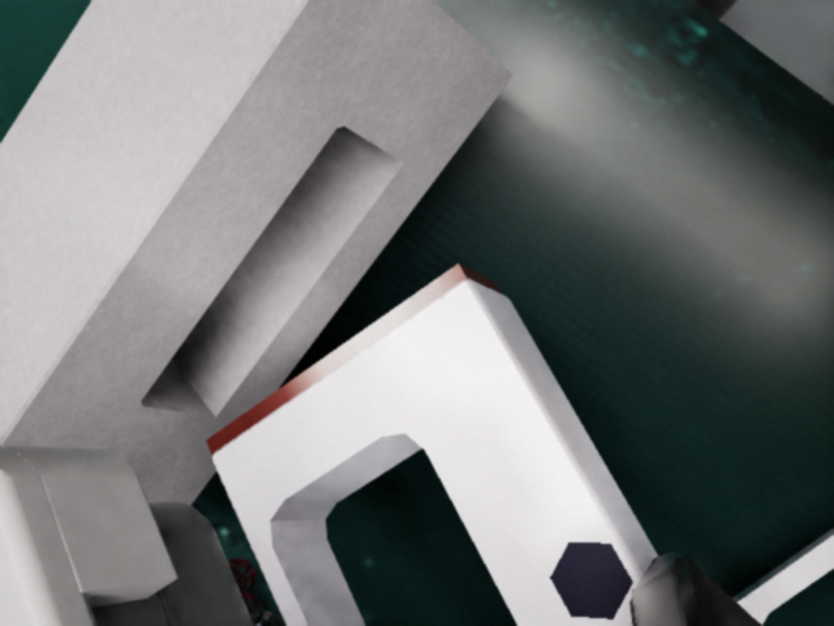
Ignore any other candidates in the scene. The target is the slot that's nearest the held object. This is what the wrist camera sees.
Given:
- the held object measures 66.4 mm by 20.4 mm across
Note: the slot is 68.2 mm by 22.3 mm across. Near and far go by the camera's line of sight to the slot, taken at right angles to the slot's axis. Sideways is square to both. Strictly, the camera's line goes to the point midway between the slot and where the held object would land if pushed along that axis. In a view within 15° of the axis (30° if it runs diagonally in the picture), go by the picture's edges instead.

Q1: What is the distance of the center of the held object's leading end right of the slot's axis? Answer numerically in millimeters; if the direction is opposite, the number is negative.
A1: 0.7
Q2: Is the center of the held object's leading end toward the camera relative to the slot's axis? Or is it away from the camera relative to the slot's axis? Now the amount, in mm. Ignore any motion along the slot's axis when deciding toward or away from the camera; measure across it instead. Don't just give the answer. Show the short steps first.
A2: Leading end at (350, 361), slot at (272, 282)
Gap along the axis ≈ 16.5 mm
Pushed straight in, it lands at (305, 313)
Its miss has a component of 45.1 px away from the camera
Scale that way ≈ 2.94 px/mm
Offset = 45.1 / 2.94 = 15.3 mm
=> away, 15.3 mm
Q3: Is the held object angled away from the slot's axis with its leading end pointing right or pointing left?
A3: right
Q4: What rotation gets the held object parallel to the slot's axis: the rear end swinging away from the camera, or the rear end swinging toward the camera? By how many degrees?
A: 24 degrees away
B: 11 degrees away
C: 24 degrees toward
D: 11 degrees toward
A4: D
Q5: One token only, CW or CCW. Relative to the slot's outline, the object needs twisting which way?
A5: CCW
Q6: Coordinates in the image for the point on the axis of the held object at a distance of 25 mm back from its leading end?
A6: (403, 469)
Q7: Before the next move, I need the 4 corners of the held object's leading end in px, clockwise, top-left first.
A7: (205, 440), (458, 263), (495, 282), (259, 443)
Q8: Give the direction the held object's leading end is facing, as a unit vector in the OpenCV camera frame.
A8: [-0.44, -0.82, 0.36]
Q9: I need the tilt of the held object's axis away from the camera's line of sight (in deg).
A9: 70 degrees
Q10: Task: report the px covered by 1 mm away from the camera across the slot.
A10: 3.1
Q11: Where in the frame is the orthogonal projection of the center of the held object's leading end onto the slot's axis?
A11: (318, 332)
